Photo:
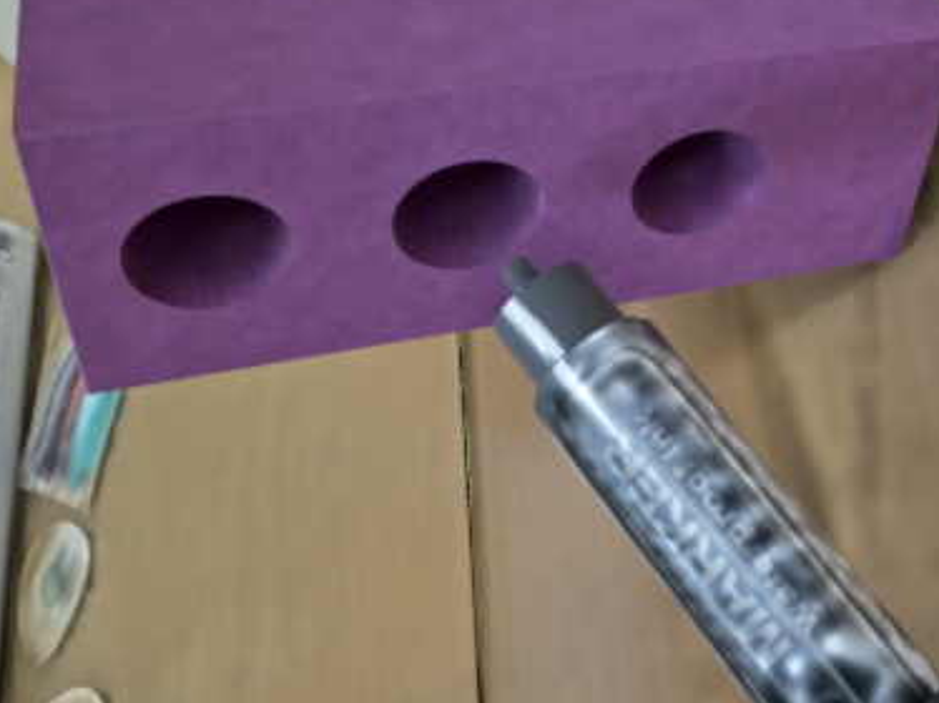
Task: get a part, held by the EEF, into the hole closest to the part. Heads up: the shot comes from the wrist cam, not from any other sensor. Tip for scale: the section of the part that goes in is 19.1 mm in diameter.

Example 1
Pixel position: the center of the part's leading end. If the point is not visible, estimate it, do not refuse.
[508, 260]

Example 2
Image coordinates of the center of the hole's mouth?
[469, 216]

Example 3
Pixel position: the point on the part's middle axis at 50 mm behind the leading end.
[740, 555]

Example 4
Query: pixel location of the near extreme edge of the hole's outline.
[454, 164]

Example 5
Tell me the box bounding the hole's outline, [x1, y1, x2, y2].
[391, 161, 544, 269]

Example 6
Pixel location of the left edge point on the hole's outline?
[393, 238]

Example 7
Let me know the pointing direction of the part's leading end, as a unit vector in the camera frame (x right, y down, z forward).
[-0.63, -0.69, 0.36]

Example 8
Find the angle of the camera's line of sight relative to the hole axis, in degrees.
47°

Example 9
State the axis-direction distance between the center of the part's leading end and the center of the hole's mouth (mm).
10.2 mm

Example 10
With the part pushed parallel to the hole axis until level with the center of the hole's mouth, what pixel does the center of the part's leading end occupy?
[493, 207]

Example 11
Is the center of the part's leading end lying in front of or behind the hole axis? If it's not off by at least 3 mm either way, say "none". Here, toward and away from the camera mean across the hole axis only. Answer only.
none

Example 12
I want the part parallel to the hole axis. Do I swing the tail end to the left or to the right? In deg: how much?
left, 20°

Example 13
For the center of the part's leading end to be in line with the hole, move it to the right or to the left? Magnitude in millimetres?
left, 3.5 mm

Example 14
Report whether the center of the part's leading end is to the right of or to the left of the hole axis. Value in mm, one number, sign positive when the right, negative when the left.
3.5

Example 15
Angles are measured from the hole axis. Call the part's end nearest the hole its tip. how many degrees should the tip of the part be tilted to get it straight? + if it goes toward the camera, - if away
-16°

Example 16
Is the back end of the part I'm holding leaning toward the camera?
No.
